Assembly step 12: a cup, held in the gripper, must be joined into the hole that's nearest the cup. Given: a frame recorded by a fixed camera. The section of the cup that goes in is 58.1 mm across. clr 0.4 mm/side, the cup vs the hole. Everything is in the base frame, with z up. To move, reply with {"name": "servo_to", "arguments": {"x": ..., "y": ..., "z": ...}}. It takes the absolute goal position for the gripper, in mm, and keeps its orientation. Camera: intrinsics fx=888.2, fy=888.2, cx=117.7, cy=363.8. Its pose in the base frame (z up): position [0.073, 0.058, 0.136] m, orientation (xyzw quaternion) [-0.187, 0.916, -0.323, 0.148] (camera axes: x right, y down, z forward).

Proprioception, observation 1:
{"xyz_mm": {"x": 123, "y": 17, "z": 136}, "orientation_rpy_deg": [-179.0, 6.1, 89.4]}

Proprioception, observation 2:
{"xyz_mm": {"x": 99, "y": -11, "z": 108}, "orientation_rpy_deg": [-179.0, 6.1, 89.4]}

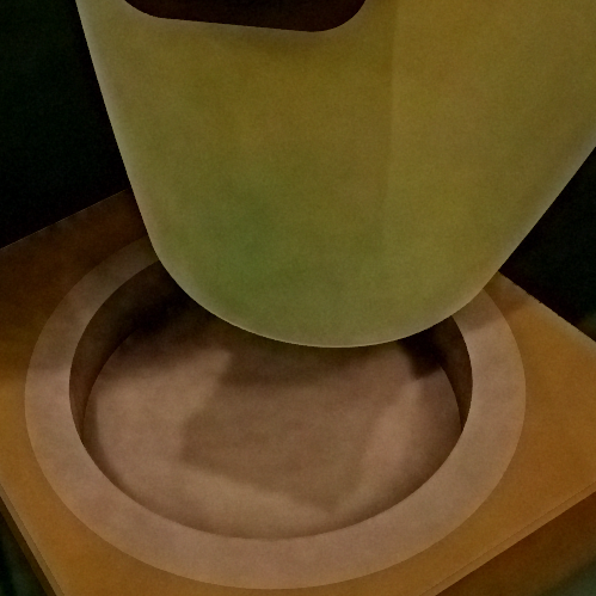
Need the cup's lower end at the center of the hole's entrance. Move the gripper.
{"name": "servo_to", "arguments": {"x": 99, "y": 13, "z": 100}}
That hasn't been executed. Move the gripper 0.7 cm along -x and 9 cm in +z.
{"name": "servo_to", "arguments": {"x": 92, "y": -11, "z": 198}}
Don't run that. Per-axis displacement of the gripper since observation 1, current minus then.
{"x": -24, "y": -28, "z": -28}
